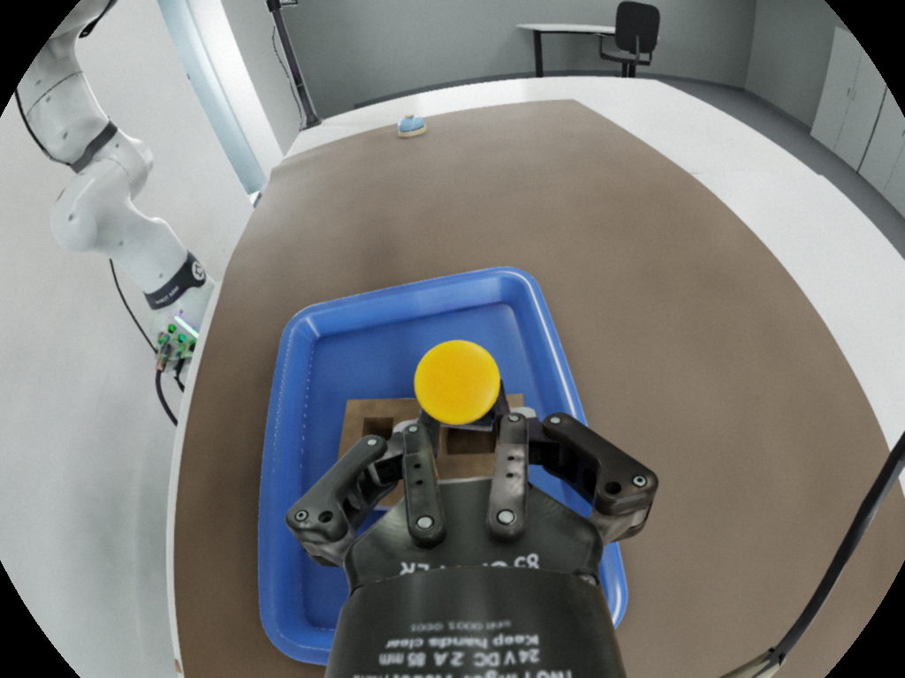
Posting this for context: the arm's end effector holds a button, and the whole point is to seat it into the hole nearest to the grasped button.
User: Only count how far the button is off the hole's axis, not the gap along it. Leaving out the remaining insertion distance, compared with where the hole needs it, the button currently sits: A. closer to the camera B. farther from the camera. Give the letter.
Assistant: B
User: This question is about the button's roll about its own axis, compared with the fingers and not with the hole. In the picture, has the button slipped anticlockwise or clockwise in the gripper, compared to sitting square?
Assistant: clockwise
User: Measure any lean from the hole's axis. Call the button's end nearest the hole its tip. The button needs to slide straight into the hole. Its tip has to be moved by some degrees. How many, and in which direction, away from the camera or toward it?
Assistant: 14.7 degrees, toward the camera.
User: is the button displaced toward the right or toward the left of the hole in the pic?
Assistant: toward the right
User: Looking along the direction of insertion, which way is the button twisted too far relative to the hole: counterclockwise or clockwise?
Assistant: clockwise
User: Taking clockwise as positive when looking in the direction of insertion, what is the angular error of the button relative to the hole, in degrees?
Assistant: 7.4°
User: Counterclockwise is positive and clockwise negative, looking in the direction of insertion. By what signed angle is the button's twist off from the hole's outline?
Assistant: -7.4°
